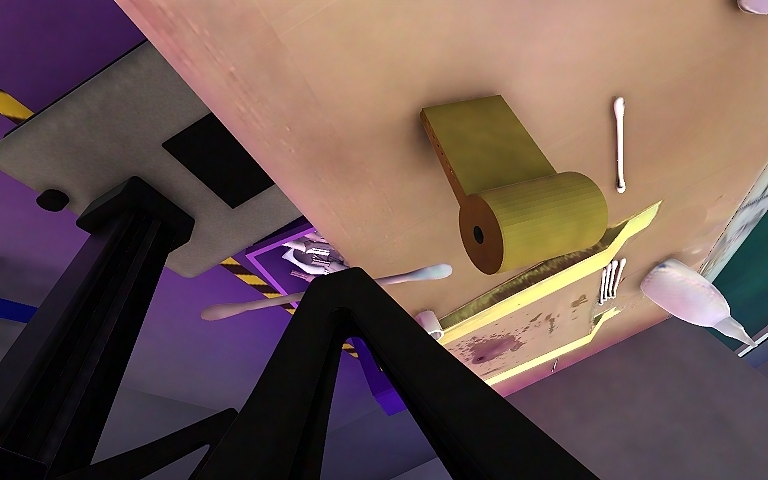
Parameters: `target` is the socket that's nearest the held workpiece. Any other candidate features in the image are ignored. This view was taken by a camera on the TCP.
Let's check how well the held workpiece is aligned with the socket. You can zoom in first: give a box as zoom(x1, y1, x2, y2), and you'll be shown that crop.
zoom(350, 150, 570, 370)
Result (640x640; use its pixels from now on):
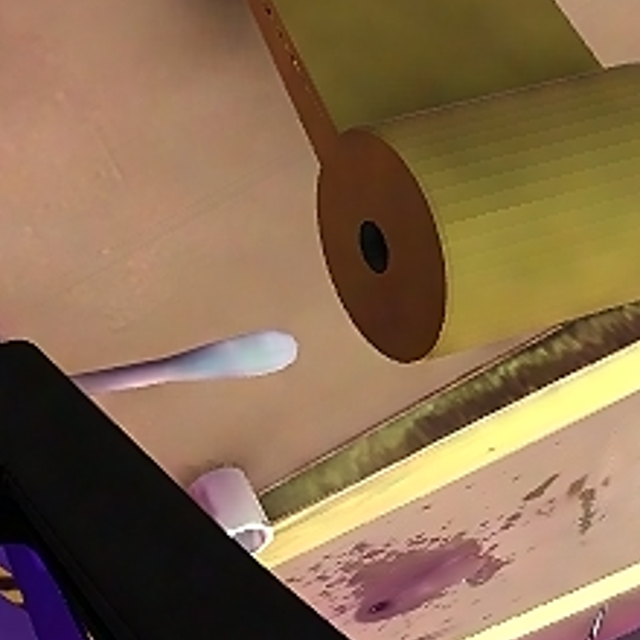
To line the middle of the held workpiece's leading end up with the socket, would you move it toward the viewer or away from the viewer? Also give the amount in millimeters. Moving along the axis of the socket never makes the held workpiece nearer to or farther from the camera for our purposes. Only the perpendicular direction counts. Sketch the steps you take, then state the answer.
Leading end at (298, 345), socket at (373, 247)
Gap along the axis ≈ 15.1 mm
Pushed straight in, it lands at (436, 307)
Its miss has a component of 42.6 px toward the viewer
Scale that way ≈ 4.76 px/mm
Offset = 42.6 / 4.76 = 8.9 mm
=> Away, 8.9 mm
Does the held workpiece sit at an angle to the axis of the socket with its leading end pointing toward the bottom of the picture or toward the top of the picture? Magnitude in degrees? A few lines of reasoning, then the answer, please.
Leading end at (298, 345)
20 mm back along its center line: (95, 381)
If it were straight, that would be at (101, 399)
The difference has a component of 17.5 px toward the top of the picture
At about 10.59 px/mm, that's 17.5 / 10.59 = 1.7 mm
Its tail end leans asin(1.7 / 20) = 5° that way, so its leading end points toward the bottom of the picture
=> Down, 5 degrees
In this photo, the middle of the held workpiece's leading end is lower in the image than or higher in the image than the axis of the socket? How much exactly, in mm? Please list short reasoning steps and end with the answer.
Leading end at (298, 345), socket at (373, 247)
Gap along the axis ≈ 15.1 mm
Pushed straight in, it lands at (436, 307)
Its miss has a component of 74.0 px toward the bottom of the picture
Scale that way ≈ 9.51 px/mm
Offset = 74.0 / 9.51 = 7.8 mm
=> Lower, 7.8 mm
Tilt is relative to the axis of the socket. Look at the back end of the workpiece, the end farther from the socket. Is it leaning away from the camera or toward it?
Away
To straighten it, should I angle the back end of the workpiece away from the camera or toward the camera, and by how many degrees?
Toward the camera, 9 degrees
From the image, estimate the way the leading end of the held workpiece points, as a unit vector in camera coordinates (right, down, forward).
[0.98, -0.18, -0.01]
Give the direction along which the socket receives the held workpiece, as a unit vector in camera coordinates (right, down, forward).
[0.96, -0.24, 0.16]
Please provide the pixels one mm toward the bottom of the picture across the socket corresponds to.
9.0
